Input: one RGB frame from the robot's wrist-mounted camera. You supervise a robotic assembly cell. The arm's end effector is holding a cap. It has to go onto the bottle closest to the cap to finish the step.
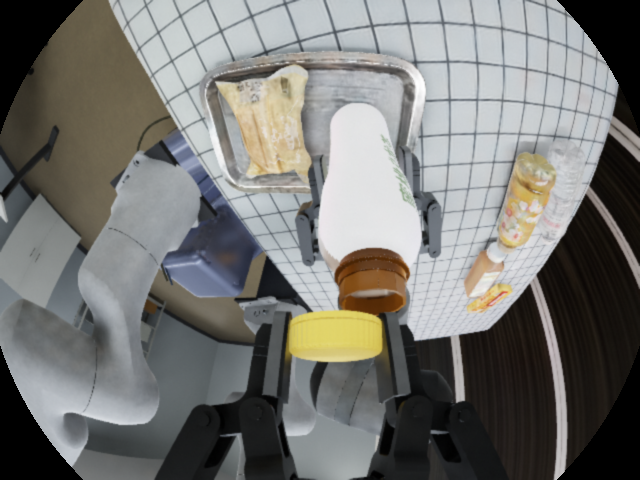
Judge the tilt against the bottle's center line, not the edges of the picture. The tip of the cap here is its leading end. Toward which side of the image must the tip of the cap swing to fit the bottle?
Right
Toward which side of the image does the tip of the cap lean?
Left
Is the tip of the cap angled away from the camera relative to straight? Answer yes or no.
no
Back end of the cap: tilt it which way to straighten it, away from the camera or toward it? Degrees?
Toward the camera, 1.9°
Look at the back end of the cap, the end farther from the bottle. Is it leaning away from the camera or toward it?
Away
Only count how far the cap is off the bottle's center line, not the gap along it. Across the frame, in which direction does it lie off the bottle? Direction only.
left
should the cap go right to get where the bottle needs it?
yes
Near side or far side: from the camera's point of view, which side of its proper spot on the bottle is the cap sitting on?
Near side
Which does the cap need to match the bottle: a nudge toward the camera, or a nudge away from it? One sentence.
It needs a nudge away from the camera.
